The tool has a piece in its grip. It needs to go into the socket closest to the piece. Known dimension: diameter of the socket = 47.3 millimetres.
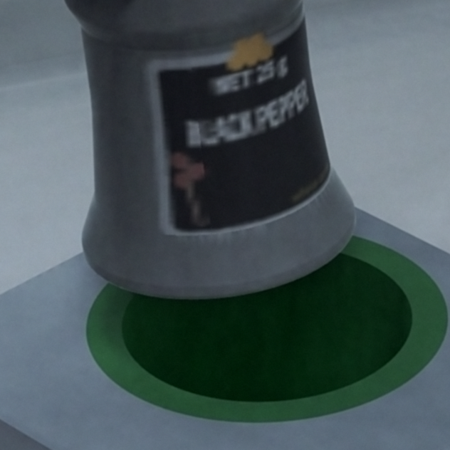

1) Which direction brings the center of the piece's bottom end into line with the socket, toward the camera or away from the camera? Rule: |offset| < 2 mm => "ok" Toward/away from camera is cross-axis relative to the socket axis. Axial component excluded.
Toward
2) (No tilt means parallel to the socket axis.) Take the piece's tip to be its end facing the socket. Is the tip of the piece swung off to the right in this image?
Yes.
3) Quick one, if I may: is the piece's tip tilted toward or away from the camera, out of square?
Toward
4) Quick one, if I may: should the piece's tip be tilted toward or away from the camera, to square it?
Away
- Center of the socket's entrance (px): (266, 320)
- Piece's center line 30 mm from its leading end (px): (198, 66)
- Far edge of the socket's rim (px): (262, 244)
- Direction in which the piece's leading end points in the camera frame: [0.10, 0.86, 0.50]
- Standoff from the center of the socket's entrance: 15 mm
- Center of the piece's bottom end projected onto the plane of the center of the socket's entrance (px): (224, 314)
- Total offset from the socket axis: 7 mm
